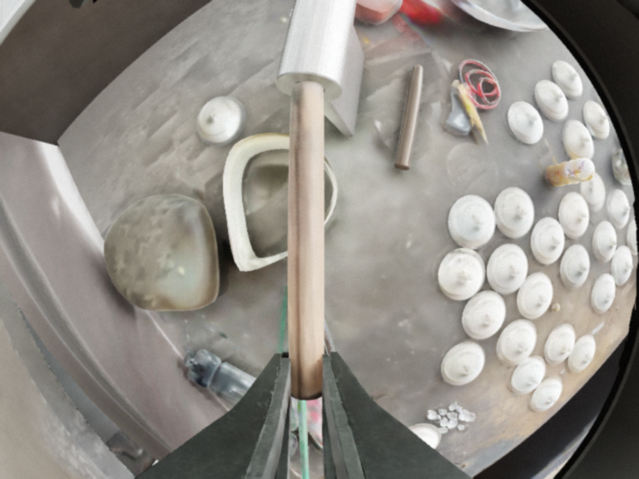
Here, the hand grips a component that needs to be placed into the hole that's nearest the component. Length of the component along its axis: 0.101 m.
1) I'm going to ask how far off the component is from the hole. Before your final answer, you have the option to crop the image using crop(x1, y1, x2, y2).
crop(240, 50, 430, 240)
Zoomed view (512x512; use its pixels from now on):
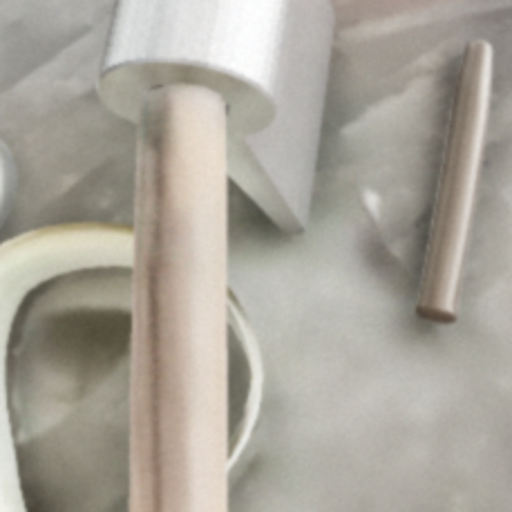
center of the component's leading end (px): x=181, y=106
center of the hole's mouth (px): x=185, y=103
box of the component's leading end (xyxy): [138, 83, 225, 127]
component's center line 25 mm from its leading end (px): x=179, y=288
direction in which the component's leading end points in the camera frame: [0.00, -1.00, 0.05]
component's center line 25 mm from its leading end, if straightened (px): x=149, y=292
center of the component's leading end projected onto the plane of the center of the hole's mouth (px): x=186, y=79
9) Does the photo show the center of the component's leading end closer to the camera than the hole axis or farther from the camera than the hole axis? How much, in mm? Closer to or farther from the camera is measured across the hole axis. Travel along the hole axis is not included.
7.7 mm closer
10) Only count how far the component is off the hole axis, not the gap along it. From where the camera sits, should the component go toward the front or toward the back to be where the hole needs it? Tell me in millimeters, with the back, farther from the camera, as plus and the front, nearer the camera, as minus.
+7.7 mm
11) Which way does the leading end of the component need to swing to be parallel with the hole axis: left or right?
right
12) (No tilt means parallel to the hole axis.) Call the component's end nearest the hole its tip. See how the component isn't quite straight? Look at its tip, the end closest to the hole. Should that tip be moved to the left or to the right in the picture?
Right
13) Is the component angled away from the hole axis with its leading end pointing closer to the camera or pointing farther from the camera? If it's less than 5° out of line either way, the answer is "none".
farther
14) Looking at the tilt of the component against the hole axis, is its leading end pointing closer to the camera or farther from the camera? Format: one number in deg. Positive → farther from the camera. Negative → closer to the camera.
7
